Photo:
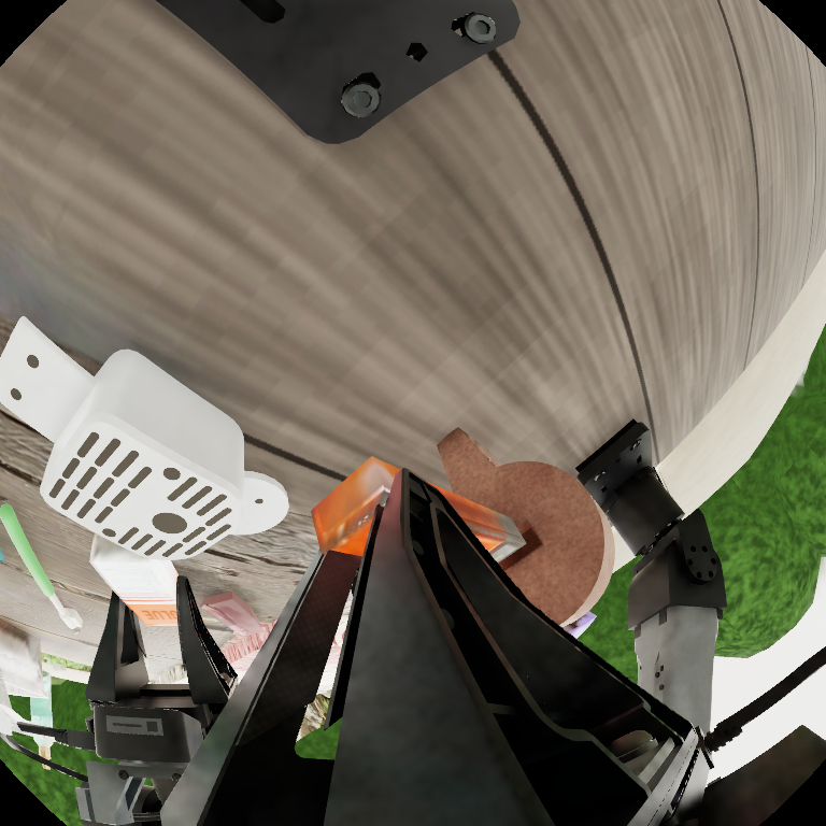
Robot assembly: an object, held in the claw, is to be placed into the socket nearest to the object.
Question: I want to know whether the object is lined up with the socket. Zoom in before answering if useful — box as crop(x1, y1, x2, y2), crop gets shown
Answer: crop(450, 460, 580, 590)
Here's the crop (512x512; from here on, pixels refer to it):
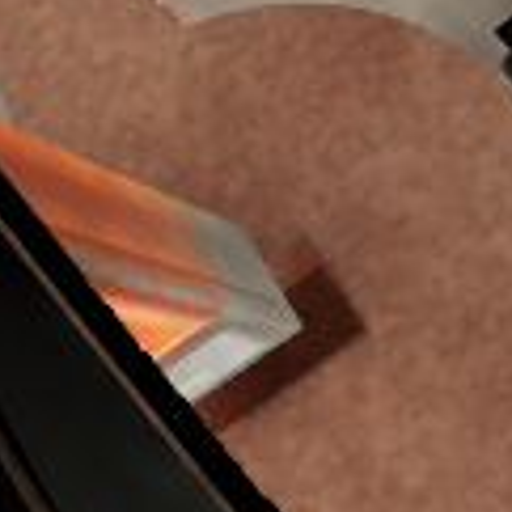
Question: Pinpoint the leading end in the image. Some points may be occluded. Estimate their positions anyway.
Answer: [181, 341]
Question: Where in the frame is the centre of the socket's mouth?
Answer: [248, 343]
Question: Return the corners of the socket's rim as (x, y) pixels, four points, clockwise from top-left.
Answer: [135, 354], [305, 231], [367, 330], [188, 453]
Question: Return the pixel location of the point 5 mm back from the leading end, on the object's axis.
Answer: [159, 336]
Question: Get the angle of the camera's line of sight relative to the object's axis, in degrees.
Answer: 25
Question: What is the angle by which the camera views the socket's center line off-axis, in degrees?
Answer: 23
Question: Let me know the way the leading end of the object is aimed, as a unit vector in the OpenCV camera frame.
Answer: [0.60, 0.40, 0.70]
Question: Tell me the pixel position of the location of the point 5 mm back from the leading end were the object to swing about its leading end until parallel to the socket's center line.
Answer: [160, 334]
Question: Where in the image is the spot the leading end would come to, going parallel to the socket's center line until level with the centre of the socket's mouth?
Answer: [231, 355]
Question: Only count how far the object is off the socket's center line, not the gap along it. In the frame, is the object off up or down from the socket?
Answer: down
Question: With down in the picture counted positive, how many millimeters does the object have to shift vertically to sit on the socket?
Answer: -1.6 mm
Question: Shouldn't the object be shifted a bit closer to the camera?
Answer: Yes
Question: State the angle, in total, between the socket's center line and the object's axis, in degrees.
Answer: 1
